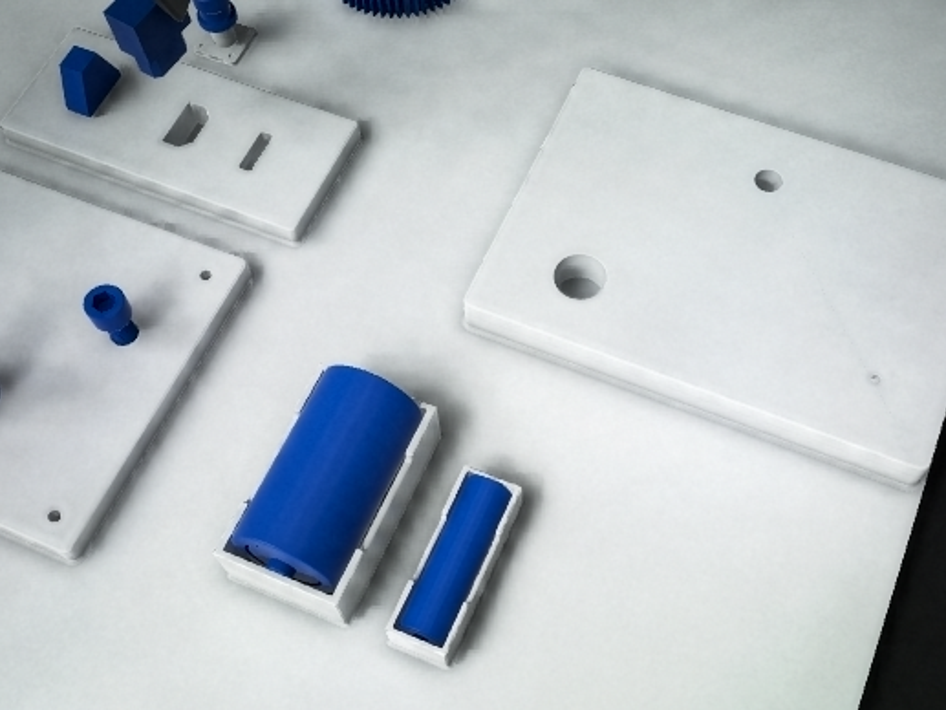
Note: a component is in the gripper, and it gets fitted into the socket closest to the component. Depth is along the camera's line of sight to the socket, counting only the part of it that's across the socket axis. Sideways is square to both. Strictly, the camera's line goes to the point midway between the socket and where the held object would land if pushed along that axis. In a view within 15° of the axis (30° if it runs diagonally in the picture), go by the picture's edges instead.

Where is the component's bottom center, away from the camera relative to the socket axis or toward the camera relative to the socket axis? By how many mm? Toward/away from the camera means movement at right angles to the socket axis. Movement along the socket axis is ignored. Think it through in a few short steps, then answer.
Bottom at (166, 58), socket at (188, 125)
Gap along the axis ≈ 29.7 mm
Pushed straight in, it lands at (191, 120)
Its miss has a component of 4.0 px away from the camera
Scale that way ≈ 2.24 px/mm
Offset = 4.0 / 2.24 = 1.8 mm
Answer: 1.8 mm away
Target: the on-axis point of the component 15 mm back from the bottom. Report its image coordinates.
(151, 24)
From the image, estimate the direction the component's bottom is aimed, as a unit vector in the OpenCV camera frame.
[0.01, 0.40, 0.91]
